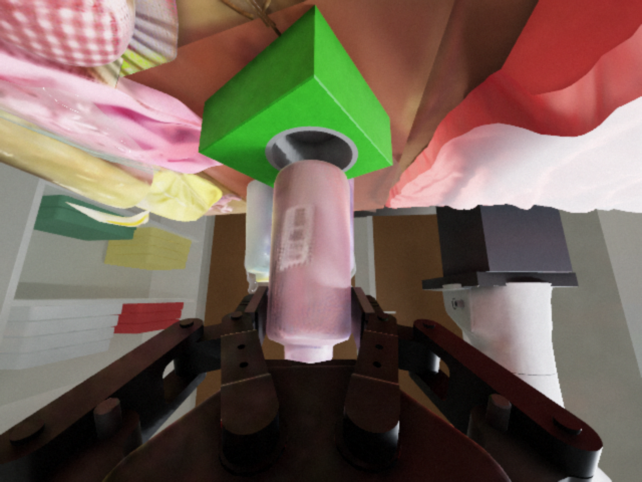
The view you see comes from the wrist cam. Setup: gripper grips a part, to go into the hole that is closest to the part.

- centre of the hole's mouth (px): [311, 157]
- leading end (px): [312, 183]
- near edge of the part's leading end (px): [312, 157]
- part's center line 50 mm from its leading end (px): [310, 245]
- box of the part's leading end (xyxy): [276, 157, 347, 202]
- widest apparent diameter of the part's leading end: 72 px
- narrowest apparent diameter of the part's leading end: 44 px
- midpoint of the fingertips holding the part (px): [310, 304]
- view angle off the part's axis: 53°
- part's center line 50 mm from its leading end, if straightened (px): [311, 249]
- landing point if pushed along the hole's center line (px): [312, 167]
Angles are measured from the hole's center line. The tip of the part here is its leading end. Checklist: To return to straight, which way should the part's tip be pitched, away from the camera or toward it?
The tip should be pitched 11° toward the camera.
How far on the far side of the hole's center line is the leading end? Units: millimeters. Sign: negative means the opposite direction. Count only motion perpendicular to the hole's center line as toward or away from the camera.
13.4
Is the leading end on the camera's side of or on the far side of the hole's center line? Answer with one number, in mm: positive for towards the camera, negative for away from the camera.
-13.4
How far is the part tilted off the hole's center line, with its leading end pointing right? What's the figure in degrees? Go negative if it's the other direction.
0
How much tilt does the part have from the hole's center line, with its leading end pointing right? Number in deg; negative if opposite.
0
